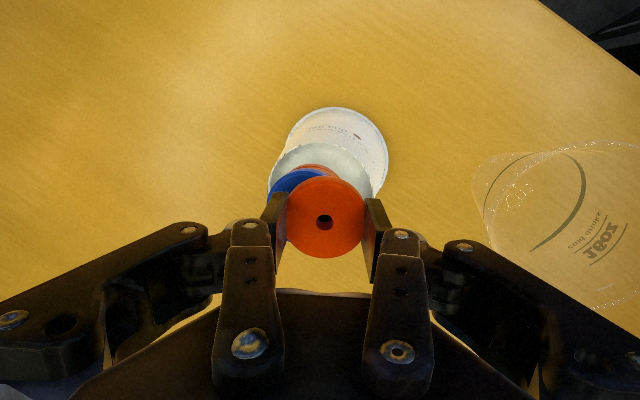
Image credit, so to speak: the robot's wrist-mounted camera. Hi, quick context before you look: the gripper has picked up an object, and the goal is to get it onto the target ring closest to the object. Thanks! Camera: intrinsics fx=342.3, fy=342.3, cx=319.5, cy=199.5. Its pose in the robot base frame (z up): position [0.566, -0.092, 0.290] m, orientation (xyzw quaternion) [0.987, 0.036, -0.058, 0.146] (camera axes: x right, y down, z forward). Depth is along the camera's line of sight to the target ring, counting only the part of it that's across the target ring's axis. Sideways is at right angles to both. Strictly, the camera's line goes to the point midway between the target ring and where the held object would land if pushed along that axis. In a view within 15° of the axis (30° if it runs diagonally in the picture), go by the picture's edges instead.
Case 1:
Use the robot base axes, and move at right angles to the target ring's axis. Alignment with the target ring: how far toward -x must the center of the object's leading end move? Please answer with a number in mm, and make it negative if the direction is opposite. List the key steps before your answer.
Move to the right ≈ -9.4 mm, along [0.94, -0.34, 0.00]
Move away from the viewer ≈ 3.7 mm, along [-0.34, -0.94, 0.00]
x: -9.4 × 0.94 + 3.7 × -0.34 = -10.1 mm
Answer: 10.1
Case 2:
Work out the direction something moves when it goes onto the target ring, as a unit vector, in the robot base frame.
[0.00, 0.00, -1.00]
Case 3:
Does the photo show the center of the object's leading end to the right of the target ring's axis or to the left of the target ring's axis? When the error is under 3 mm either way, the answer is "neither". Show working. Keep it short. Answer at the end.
Leading end at [325, 213], target ring at [304, 210]
Gap along the axis ≈ 2.2 mm
Pushed straight on, it lands at [325, 212]
Its miss has a component of 20.1 px to the right
Scale that way ≈ 2.13 px/mm
Offset = 20.1 / 2.13 = 9.4 mm
Answer: right
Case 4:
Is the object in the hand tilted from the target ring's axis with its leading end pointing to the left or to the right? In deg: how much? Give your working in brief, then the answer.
Leading end at [325, 213]
10 mm back along its center line: [324, 222]
If it were straight, that would be at [322, 221]
The difference has a component of 2.8 px to the right
At about 2.3 px/mm, that's 2.8 / 2.3 = 1.2 mm
Its back end leans asin(1.2 / 10) = 7° that way, so its leading end points to the left
Answer: left, 7 deg
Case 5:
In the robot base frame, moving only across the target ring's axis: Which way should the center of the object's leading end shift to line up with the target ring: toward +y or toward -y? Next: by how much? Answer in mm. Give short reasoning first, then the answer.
Move to the right ≈ -9.4 mm, along [0.94, -0.34, 0.00]
Move away from the viewer ≈ 3.7 mm, along [-0.34, -0.94, 0.00]
y: -9.4 × -0.34 + 3.7 × -0.94 = -0.3 mm
Answer: -y, 0.3 mm
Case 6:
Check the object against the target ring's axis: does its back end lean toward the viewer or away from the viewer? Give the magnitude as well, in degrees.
away, 2 deg
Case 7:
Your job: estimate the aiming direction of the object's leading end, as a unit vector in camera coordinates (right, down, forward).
[0.03, -0.36, 0.93]
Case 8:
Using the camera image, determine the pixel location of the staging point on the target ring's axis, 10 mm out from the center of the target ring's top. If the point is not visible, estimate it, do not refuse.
[300, 217]
